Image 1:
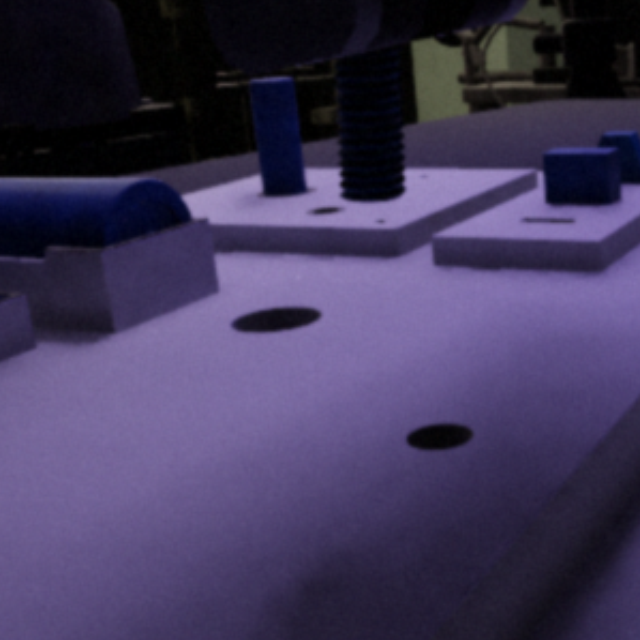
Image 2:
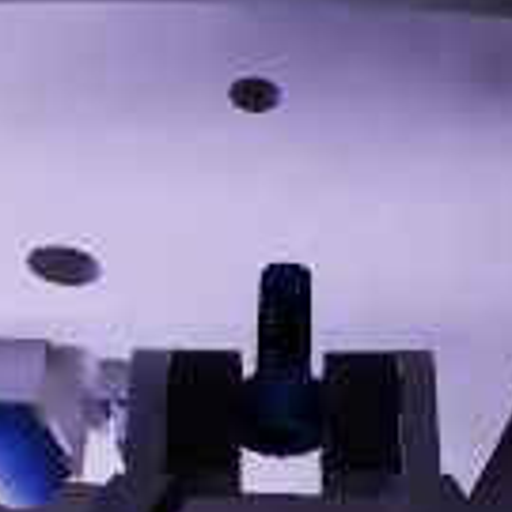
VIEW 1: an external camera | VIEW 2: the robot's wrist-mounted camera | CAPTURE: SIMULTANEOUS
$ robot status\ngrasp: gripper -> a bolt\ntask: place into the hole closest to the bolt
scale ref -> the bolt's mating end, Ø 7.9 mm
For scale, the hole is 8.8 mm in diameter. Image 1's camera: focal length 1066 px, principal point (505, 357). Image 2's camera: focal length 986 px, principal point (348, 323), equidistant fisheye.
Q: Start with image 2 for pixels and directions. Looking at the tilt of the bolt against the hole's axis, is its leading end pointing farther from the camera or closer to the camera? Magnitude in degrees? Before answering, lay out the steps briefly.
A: Leading end at (285, 275)
20 mm back along its center line: (282, 389)
If it were straight, that would be at (279, 394)
The difference has a component of 5.2 px closer to the camera
At about 2.88 px/mm, that's 5.2 / 2.88 = 1.8 mm
Its back end leans asin(1.8 / 20) = 5° that way, so its leading end points farther from the camera
=> Farther, 5°
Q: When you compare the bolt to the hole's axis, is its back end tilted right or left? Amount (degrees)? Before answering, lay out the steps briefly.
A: Leading end at (285, 275)
20 mm back along its center line: (282, 389)
If it were straight, that would be at (279, 394)
The difference has a component of 2.9 px right
At about 7.06 px/mm, that's 2.9 / 7.06 = 0.4 mm
Its back end leans asin(0.4 / 20) = 1° that way, so its leading end points left
=> Right, 1°
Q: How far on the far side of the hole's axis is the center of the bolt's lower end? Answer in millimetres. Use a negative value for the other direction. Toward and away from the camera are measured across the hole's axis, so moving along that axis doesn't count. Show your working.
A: Image 2: leading end at (285, 275), hole at (255, 95)
Image 1: leading end at (373, 195), hole at (439, 436)
Let g be the gap along the axis, d the offset away from image 2's camera, and s the offset to the right in image 2
s ≈ 7.1 mm
In image 2 it looks 26.7 mm out along the axis: 0.75 g + 0.66 d - 0.02 s = 26.7
In image 1 it looks -5.5 mm across the axis (right is positive): -0.84 d - 0.54 s = -5.5
Solving: g = 34.0 mm, d = 2.0 mm
=> +2.0
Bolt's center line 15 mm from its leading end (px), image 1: (368, 68)
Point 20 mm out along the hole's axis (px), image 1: (427, 293)
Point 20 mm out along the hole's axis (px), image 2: (246, 189)
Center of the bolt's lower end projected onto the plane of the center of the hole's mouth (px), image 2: (296, 106)
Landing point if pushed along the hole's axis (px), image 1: (399, 453)
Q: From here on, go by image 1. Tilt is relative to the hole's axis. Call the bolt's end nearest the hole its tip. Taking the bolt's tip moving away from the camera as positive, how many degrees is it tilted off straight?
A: 4°
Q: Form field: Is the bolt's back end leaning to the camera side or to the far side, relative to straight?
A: The back end leans 4° to the camera side.
